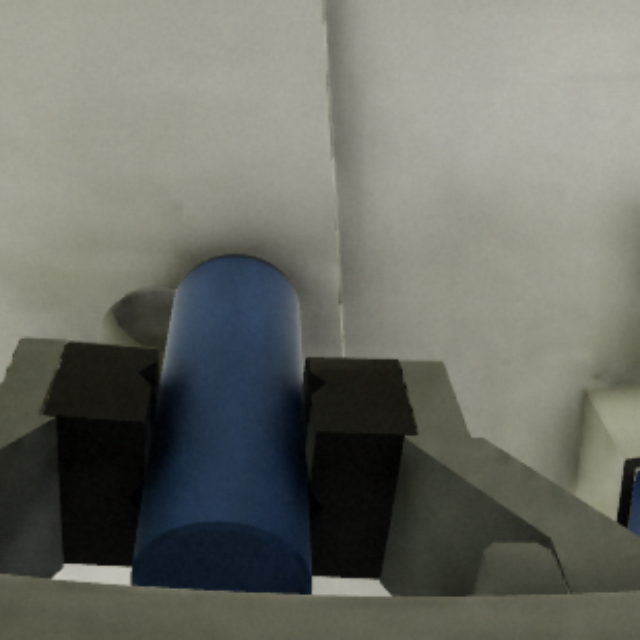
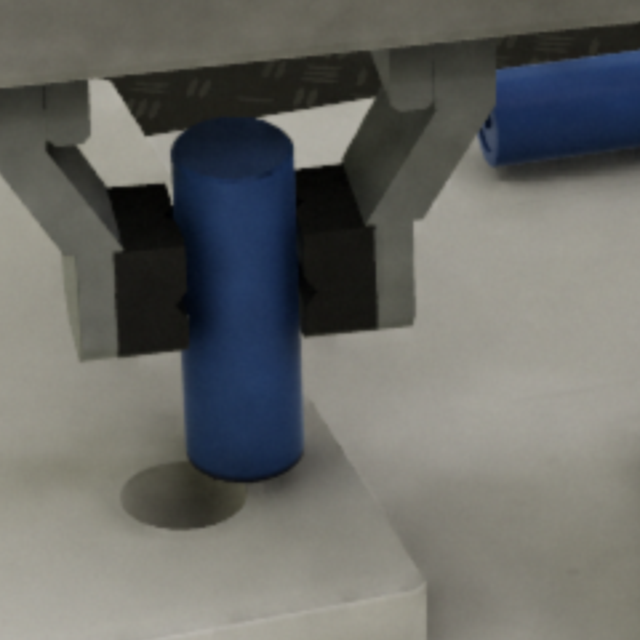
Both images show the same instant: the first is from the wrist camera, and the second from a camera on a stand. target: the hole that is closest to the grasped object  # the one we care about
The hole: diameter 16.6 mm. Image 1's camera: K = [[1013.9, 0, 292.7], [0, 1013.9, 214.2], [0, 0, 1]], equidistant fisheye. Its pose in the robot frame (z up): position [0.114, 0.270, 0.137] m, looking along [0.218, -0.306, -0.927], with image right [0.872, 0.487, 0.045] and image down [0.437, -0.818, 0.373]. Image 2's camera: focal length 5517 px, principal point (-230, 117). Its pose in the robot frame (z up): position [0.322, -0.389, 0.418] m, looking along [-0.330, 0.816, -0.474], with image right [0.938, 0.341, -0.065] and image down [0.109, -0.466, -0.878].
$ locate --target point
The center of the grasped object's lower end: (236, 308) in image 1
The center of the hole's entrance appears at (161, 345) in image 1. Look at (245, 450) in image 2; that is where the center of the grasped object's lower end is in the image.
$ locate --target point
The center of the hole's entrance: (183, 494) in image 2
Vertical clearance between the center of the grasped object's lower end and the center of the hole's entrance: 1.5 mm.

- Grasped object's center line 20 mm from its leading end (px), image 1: (231, 400)
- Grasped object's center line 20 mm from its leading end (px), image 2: (239, 328)
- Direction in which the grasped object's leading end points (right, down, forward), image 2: [0.08, 0.84, 0.53]
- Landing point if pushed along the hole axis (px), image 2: (245, 460)
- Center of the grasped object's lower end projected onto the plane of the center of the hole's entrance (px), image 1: (236, 302)
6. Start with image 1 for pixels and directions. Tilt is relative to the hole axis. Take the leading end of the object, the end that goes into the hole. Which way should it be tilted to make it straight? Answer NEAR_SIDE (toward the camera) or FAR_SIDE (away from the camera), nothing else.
FAR_SIDE
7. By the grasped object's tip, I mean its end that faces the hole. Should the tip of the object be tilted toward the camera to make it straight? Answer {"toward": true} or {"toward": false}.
{"toward": false}
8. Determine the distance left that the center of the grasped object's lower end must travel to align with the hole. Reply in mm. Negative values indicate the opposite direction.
9
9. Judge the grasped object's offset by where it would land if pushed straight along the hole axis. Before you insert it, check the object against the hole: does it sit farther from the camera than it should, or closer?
Closer
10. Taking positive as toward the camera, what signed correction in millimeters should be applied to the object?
-7 mm
